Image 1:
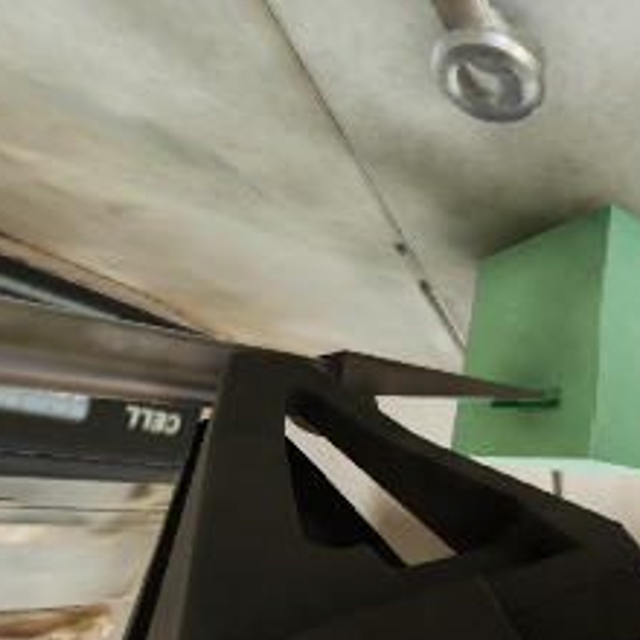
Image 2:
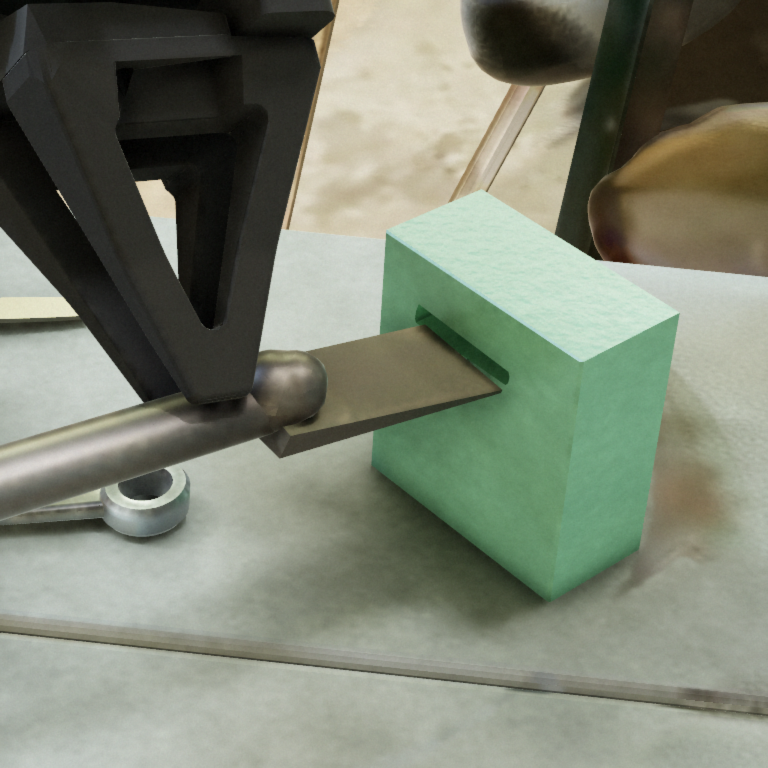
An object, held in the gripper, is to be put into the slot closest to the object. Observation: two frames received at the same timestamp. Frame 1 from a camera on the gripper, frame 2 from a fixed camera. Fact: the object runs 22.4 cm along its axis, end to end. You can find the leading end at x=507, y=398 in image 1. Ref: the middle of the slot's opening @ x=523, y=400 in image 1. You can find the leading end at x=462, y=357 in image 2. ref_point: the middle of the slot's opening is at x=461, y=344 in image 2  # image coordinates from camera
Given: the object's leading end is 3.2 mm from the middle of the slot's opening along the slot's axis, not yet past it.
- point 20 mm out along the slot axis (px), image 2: x=399, y=373
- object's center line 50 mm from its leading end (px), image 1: x=355, y=376
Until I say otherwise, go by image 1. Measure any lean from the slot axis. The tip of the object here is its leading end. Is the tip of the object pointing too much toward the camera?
No
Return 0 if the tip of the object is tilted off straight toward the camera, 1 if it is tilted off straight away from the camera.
1
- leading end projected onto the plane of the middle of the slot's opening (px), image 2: x=472, y=353
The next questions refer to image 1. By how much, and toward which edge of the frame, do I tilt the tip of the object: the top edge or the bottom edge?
4° toward the bottom edge
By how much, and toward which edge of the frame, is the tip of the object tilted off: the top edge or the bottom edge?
4° toward the top edge
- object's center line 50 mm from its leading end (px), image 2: x=289, y=408
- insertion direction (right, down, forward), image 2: [0.75, -0.36, 0.55]
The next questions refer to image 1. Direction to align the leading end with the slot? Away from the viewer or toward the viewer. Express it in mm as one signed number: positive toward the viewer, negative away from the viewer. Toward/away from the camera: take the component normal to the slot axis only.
3.9
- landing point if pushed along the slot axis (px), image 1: x=515, y=400
